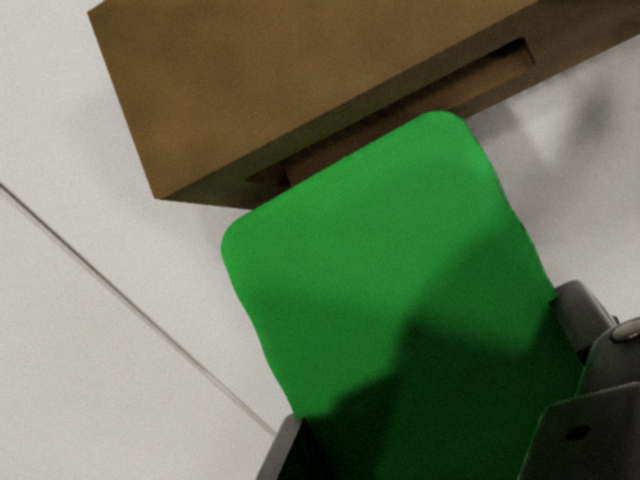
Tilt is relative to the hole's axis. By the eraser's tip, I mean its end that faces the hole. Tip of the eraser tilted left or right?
Left
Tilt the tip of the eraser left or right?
Right
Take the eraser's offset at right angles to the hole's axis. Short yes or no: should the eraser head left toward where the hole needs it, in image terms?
No
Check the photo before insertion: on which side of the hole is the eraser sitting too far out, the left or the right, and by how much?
The left, 13.3 mm
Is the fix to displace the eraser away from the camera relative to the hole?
No
